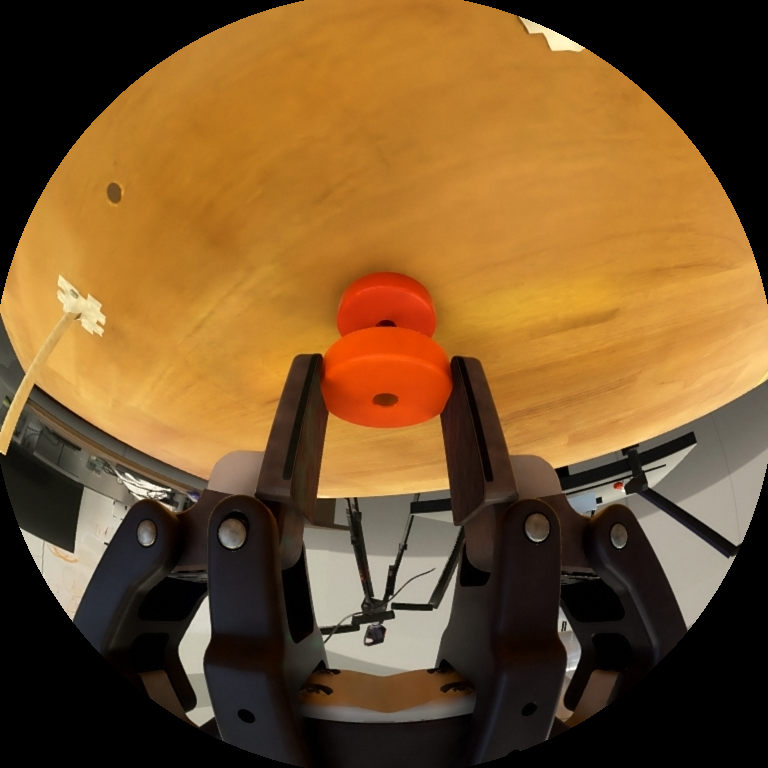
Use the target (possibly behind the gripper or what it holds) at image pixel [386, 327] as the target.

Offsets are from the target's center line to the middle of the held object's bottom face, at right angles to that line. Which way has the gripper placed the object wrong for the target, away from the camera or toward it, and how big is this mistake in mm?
Toward the camera, 6.8 mm.
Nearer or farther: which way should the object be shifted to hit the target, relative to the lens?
Farther
